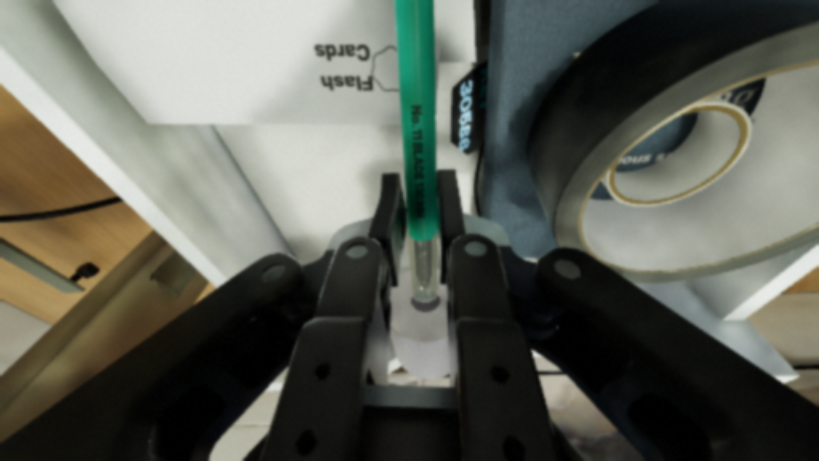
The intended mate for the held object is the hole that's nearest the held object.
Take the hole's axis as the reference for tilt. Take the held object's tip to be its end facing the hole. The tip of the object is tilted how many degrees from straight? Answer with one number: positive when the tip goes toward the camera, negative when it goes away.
+5°

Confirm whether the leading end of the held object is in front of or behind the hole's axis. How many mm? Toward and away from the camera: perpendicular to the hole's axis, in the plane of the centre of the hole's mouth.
2.0 mm in front

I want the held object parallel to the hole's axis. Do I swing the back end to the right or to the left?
Left

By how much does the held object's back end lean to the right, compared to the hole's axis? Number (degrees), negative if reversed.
+2

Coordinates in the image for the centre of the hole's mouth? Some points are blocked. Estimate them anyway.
(425, 300)

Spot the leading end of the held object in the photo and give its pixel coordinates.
(425, 299)

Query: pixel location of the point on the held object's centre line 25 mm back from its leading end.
(423, 265)

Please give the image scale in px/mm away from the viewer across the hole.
1.6

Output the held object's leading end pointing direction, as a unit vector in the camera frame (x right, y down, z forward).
[0.06, 0.79, 0.62]

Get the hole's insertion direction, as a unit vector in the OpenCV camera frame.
[0.09, 0.73, 0.68]

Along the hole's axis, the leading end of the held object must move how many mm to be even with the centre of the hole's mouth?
4.6 mm

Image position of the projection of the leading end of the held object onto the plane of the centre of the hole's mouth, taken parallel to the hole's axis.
(425, 303)

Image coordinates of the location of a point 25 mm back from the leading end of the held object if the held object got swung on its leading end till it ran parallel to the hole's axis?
(422, 268)

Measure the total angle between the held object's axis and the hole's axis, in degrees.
5
